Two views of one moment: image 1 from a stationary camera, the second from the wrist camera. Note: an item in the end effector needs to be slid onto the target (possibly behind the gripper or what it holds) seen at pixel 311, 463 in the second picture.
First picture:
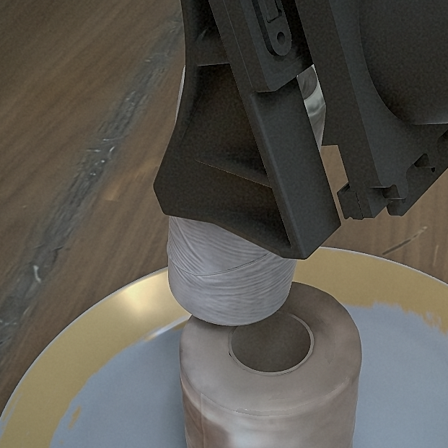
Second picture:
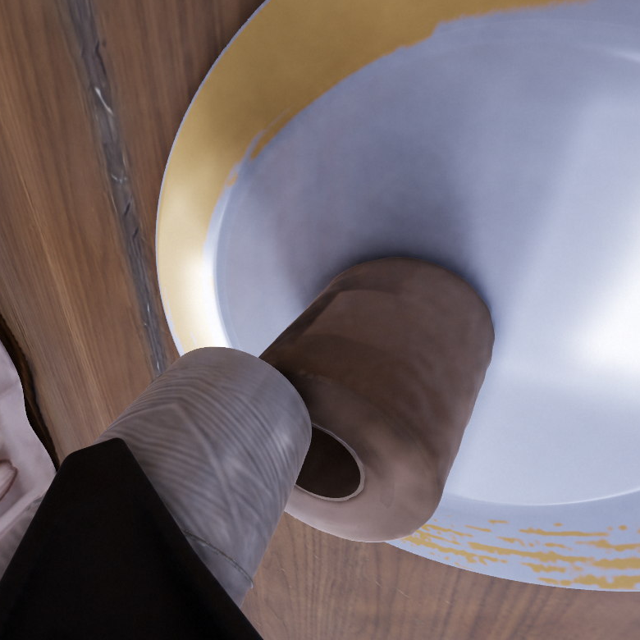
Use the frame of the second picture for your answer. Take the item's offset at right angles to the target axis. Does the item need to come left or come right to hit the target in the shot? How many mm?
Right, 28.7 mm

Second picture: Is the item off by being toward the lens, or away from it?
Toward the lens, 8.5 mm.

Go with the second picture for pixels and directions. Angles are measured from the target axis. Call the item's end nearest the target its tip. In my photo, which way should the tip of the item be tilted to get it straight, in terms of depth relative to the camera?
Toward the camera

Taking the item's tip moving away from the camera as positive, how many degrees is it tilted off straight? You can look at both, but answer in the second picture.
3°

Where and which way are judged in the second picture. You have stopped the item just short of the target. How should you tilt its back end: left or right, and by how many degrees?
Left, 6°
